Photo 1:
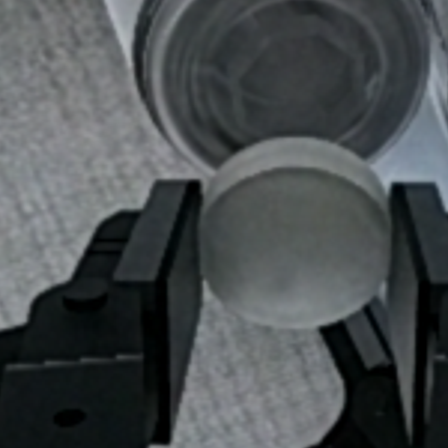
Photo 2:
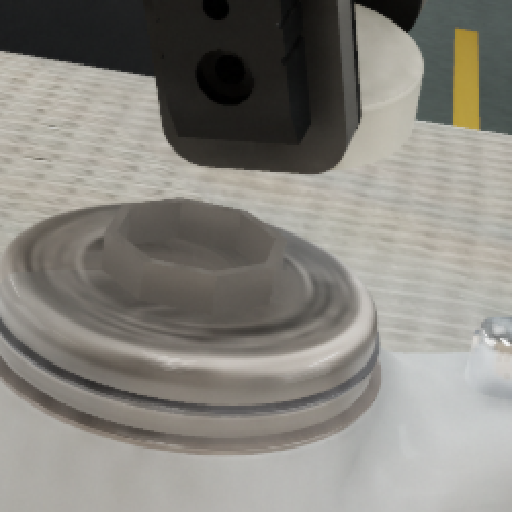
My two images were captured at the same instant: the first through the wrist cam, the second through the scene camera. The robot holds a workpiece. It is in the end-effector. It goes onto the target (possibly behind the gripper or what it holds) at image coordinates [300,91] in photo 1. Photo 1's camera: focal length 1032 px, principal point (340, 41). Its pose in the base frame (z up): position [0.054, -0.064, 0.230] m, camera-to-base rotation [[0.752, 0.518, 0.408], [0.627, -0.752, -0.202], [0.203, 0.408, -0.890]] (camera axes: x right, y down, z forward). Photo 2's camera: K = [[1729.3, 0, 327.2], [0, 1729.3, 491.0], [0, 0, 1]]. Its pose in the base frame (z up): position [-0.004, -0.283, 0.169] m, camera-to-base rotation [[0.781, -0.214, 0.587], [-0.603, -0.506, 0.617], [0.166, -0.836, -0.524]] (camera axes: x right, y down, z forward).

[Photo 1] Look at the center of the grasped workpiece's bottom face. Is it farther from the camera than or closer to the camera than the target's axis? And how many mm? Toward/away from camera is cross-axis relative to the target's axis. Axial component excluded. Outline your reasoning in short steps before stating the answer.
Photo 1: leading end at (295, 220), target at (300, 91)
Photo 2: leading end at (294, 105), target at (197, 235)
Let g be the gap along the axis, d the offset away from photo 1's camera, and s the offset to the right in photo 1
s ≈ -7.4 mm
In photo 1 it looks 18.8 mm out along the axis: 0.48 g + 0.88 d + 0.04 s = 18.8
In photo 2 it looks 17.7 mm out along the axis: 0.91 g + 0.01 d + 0.41 s = 17.7
Solving: g = 22.7 mm, d = 9.3 mm
Final answer: Farther, 9.3 mm
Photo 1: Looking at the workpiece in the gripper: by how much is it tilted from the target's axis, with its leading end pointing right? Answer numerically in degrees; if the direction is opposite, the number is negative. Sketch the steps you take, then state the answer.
Leading end at (295, 220)
10 mm back along its center line: (295, 258)
If it were straight, that would be at (306, 257)
The difference has a component of 11.2 px left
At about 6.74 px/mm, that's 11.2 / 6.74 = 1.7 mm
Its back end leans asin(1.7 / 10) = 10° that way, so its leading end points right
Final answer: +10
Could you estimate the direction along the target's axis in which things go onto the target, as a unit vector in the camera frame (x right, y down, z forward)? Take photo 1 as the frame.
[-0.20, -0.41, 0.89]
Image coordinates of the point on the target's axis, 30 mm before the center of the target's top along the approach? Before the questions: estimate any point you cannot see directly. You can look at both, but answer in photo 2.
(227, 16)
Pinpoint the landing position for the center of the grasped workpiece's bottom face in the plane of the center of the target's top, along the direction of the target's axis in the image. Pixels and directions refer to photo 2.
(267, 267)
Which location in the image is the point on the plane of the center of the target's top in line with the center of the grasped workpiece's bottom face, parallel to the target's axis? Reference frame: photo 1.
(274, 148)
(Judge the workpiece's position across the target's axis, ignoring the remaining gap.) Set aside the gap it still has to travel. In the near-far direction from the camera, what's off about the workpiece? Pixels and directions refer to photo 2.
It's too near the camera.
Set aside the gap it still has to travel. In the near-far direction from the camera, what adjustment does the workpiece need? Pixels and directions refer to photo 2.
Move it farther from the camera.
